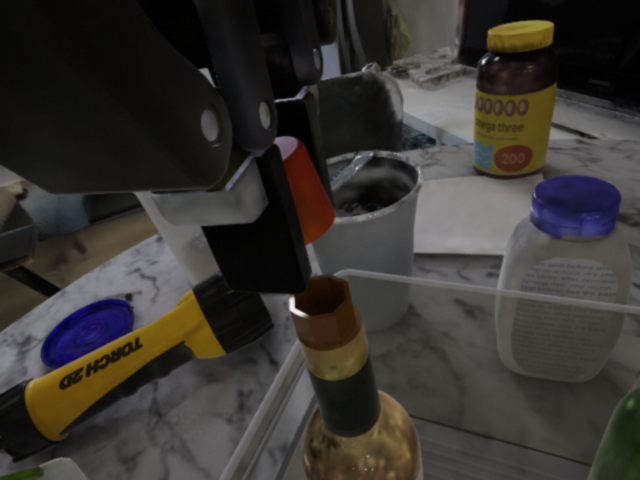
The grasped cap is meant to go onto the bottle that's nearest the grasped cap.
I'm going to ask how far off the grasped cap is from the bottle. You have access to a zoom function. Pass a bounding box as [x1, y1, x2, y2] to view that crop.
[200, 130, 420, 350]
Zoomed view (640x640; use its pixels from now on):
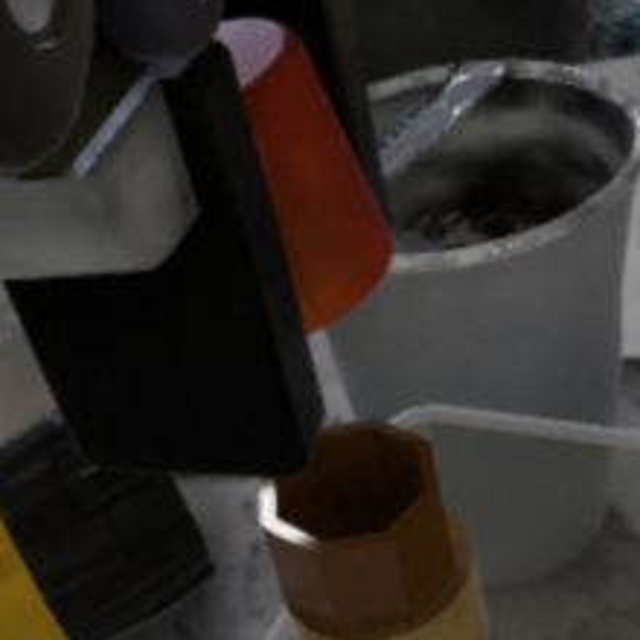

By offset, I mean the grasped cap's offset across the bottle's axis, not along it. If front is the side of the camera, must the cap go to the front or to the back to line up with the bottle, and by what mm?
To the front, 5.6 mm.

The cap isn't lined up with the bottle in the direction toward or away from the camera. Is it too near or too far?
Too far

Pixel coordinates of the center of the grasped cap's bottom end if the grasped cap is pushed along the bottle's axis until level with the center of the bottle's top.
(320,451)

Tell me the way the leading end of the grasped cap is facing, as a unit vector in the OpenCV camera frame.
[0.30, 0.79, 0.53]

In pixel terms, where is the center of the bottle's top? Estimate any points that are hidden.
(348,482)

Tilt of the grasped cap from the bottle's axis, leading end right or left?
right

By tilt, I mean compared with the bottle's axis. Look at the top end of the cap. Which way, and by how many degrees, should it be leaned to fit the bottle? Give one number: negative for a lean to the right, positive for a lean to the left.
-6.3°

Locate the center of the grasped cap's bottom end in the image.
(273,281)

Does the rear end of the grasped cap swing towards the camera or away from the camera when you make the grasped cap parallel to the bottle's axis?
towards

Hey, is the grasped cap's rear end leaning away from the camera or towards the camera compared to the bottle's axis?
away

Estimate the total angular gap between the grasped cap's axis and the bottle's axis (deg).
7.2
